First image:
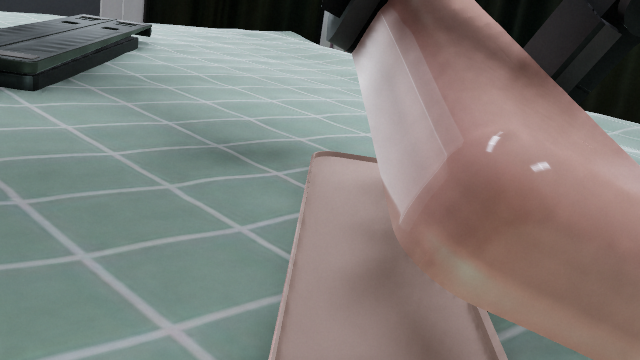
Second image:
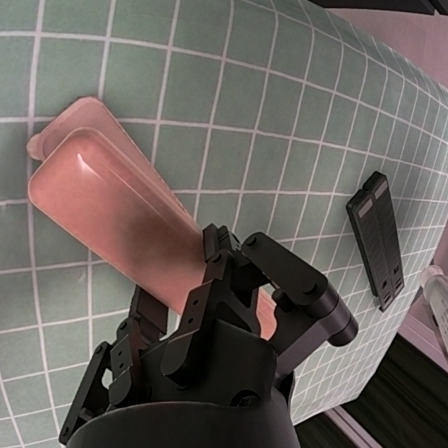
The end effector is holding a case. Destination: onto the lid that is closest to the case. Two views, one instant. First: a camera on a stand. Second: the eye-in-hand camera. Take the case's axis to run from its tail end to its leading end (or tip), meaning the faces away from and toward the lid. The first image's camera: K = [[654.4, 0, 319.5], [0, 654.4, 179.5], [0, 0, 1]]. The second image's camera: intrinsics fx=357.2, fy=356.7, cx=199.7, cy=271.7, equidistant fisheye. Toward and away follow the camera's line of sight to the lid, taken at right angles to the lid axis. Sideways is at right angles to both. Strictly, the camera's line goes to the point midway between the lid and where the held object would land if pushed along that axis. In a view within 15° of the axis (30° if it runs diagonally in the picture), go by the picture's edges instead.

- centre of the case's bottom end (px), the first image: (420, 83)
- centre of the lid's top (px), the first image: (383, 244)
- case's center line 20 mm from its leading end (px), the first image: (465, 17)
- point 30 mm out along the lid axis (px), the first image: (403, 139)
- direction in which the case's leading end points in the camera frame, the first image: [-0.50, 0.77, 0.40]
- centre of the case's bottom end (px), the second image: (183, 260)
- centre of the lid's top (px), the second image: (152, 225)
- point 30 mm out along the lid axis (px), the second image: (172, 244)
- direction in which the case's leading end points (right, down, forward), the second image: [-0.12, -0.63, 0.77]
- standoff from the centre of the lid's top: 44.8 mm
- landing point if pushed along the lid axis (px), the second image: (152, 229)
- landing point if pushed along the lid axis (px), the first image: (390, 241)
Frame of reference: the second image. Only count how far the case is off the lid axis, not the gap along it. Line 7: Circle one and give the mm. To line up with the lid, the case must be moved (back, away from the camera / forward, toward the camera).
Forward, toward the camera, 2.6 mm
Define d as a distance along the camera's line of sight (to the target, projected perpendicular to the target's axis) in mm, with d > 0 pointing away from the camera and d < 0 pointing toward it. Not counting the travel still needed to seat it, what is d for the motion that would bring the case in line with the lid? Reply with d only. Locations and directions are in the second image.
-2.6
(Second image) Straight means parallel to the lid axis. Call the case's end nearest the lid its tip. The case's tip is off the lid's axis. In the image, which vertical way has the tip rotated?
Up
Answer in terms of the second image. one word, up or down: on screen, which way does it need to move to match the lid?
up
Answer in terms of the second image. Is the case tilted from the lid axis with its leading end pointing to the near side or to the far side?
far side
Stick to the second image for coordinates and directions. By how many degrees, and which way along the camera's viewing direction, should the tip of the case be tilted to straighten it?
10.6° toward the camera
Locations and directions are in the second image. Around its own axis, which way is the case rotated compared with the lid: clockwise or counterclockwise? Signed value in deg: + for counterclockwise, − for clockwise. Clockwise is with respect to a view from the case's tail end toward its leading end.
7.9
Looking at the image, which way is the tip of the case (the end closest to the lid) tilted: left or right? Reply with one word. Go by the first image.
left
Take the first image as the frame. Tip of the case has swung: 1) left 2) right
1
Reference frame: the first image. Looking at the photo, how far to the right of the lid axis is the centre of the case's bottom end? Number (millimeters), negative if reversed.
1.7
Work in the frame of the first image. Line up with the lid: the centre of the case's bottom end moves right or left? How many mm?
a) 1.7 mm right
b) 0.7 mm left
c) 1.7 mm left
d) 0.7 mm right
c
